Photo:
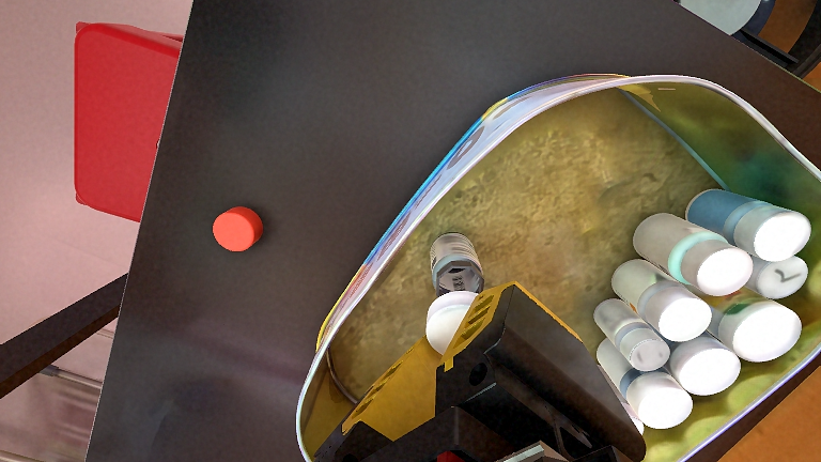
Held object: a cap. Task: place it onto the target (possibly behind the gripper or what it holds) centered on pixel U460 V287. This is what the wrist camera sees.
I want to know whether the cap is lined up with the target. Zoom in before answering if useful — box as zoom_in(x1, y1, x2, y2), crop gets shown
zoom_in(370, 240, 500, 370)
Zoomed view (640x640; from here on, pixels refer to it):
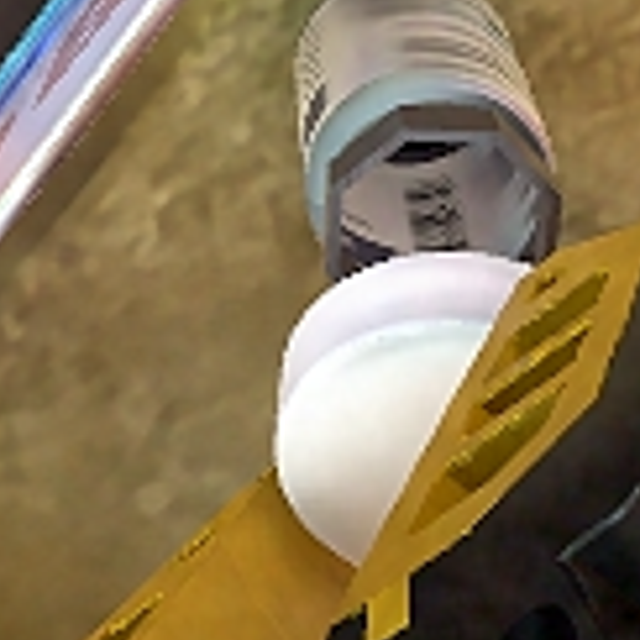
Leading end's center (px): [454, 386]
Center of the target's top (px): [443, 235]
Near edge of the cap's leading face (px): [421, 249]
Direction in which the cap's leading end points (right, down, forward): [0.11, -0.47, 0.87]
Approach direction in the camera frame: [0.02, -0.33, 0.94]
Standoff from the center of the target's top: 29.9 mm
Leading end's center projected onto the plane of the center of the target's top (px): [423, 236]
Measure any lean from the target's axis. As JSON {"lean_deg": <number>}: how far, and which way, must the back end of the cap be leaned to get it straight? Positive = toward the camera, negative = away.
{"lean_deg": 8}
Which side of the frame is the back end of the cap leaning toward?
Left
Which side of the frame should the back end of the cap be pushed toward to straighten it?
Right
